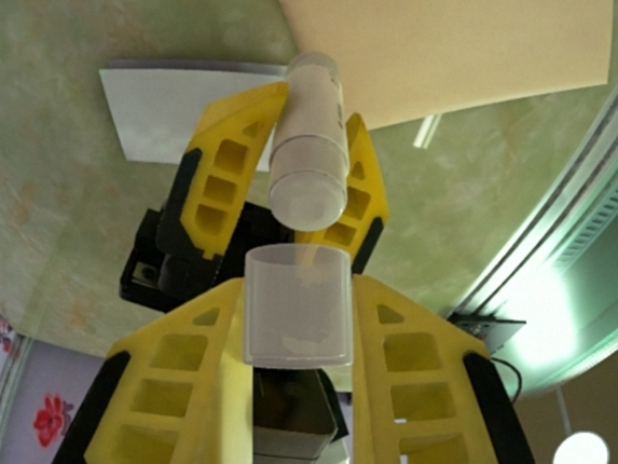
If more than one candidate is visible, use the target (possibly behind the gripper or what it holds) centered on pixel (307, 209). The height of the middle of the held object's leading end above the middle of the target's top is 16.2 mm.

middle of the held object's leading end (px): [298, 256]
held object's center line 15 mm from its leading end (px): [297, 317]
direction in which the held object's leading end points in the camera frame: [0.00, -0.95, 0.31]
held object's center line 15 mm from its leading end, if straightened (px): [296, 309]
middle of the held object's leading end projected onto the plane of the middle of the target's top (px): [299, 209]

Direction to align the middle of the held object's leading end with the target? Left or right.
right

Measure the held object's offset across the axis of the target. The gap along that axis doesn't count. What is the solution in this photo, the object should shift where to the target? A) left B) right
B

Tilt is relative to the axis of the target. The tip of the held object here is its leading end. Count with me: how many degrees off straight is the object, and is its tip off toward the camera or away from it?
25.8 degrees, toward the camera.

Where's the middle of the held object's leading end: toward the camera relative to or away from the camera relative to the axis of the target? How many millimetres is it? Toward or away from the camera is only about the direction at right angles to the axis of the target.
0.2 mm away

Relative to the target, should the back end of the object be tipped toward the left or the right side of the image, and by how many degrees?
Toward the left side, 1.6 degrees

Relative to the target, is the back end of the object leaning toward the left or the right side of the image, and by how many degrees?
Toward the right side, 1.6 degrees
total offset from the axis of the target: 2.1 mm
